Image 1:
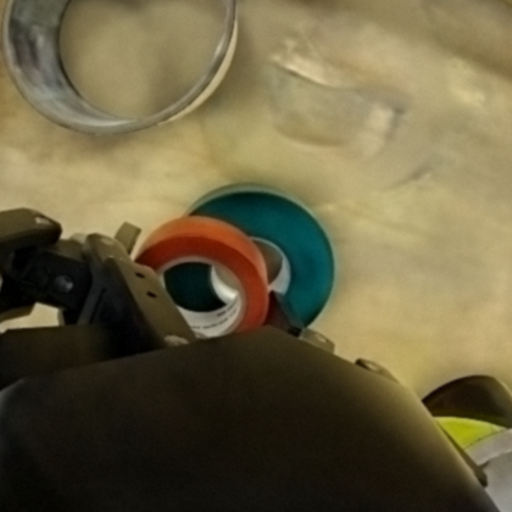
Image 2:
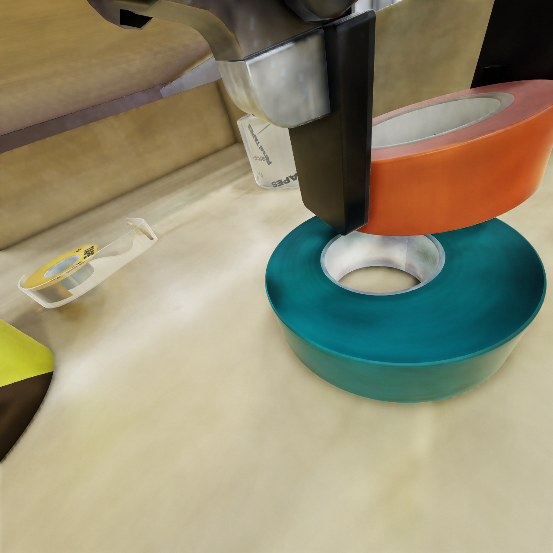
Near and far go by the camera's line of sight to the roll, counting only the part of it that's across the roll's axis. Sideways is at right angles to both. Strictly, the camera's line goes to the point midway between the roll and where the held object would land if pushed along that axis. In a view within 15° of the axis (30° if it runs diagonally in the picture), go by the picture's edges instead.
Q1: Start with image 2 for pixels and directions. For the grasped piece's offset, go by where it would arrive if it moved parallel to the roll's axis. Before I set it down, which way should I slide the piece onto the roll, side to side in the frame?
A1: Left

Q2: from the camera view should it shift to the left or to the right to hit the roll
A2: to the left

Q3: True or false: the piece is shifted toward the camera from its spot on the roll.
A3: False

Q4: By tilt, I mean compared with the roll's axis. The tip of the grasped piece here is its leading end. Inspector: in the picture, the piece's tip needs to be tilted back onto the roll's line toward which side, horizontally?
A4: Left

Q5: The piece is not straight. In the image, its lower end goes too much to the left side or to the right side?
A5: right

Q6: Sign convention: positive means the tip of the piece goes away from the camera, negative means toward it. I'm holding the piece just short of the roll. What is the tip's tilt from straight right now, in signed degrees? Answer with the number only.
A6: -2

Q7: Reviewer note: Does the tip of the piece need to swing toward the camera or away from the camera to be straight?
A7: The tip needs to swing 2° away from the camera.

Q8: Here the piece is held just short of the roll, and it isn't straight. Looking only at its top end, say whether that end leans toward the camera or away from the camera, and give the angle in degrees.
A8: Away from the camera, 2°
